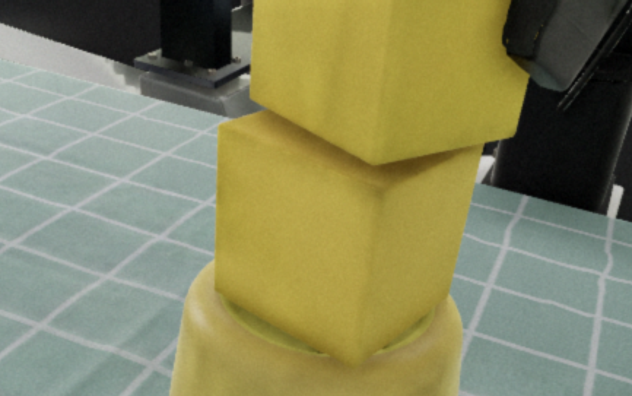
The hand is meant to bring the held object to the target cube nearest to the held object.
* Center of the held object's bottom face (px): [380, 118]
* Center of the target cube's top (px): [355, 131]
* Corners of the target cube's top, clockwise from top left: [214, 122], [335, 86], [488, 139], [382, 192]
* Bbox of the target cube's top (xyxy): [214, 86, 488, 192]
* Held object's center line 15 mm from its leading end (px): [393, 32]
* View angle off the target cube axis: 69.8°
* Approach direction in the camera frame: [-0.11, 0.83, 0.54]
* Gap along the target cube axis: 1.6 mm
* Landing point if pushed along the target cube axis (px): [379, 127]
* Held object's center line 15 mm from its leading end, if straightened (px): [393, 32]
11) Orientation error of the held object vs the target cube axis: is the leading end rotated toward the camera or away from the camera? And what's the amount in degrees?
Toward, 1.6°
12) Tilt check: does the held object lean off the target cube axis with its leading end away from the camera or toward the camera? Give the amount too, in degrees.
Toward, 1.6°
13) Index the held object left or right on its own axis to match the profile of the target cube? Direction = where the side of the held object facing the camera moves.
Right
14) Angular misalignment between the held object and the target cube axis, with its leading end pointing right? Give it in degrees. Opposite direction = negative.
+0.5
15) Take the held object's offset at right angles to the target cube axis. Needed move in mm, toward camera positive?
3.7 mm
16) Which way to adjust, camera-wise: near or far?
Near.
